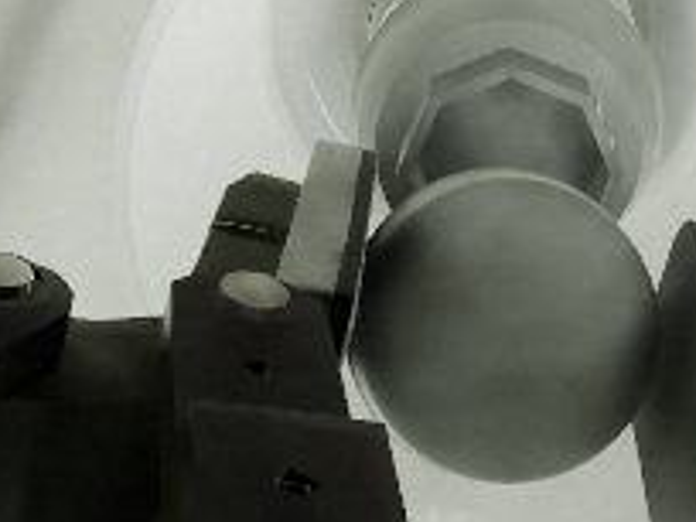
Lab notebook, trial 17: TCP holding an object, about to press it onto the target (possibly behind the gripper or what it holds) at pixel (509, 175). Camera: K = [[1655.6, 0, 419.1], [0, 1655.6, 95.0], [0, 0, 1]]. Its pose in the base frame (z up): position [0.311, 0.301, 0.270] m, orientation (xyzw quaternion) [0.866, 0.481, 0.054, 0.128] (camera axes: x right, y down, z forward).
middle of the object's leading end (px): (499, 323)
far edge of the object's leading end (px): (513, 481)
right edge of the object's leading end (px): (653, 315)
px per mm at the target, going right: 9.0
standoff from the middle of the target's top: 22 mm
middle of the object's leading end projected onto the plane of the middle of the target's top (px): (496, 245)
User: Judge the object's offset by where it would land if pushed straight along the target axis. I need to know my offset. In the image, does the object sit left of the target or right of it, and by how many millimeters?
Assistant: Left of it, 2 mm
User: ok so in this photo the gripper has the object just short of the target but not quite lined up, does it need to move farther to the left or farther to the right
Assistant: farther to the right
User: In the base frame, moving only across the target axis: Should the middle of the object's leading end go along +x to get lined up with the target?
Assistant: no
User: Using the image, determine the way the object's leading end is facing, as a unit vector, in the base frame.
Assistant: [0.24, -0.26, -0.94]
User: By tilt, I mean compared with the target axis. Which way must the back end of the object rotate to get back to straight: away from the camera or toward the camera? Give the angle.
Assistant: Away from the camera, 19.7°
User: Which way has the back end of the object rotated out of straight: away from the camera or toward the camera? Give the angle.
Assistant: Toward the camera, 19.7°
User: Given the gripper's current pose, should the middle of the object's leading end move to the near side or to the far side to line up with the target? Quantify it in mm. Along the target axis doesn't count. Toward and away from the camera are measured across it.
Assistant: near side, 8 mm
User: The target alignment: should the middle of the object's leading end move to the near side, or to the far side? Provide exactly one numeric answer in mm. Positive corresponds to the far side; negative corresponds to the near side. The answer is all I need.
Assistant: -8
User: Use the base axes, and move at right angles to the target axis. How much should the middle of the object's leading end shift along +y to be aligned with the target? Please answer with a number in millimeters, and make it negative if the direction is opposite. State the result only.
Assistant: 6
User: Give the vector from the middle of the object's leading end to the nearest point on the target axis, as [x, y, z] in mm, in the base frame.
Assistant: [-6.3, 5.6, 0.0]
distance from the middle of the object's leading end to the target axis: 8 mm
